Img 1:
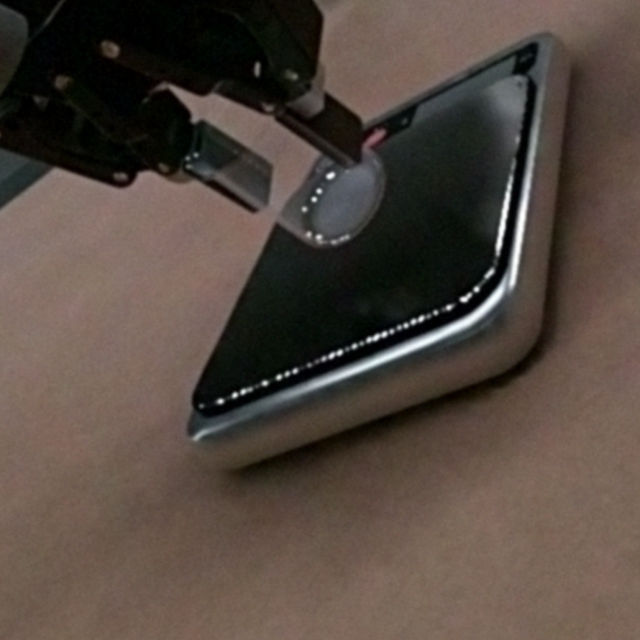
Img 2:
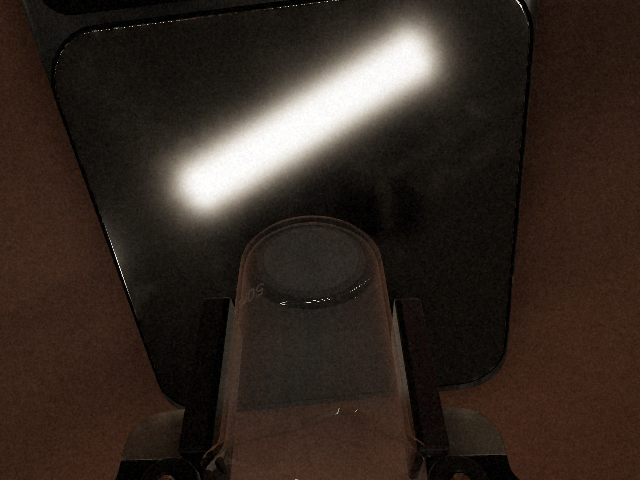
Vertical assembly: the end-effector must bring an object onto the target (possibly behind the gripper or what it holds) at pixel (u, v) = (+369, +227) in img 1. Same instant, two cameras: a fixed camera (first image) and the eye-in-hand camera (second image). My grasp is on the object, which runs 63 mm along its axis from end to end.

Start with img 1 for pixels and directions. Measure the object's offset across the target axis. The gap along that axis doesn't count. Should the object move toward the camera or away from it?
toward
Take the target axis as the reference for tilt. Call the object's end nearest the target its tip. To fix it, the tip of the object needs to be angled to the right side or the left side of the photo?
It needs to be angled to the left side.
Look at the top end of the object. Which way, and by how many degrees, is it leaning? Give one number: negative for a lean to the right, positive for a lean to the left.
+11°
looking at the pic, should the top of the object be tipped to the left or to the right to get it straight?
right
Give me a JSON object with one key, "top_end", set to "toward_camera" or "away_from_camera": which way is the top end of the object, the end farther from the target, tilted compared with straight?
{"top_end": "toward_camera"}
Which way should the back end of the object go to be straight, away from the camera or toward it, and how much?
Away from the camera, 15 degrees.
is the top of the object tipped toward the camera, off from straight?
yes
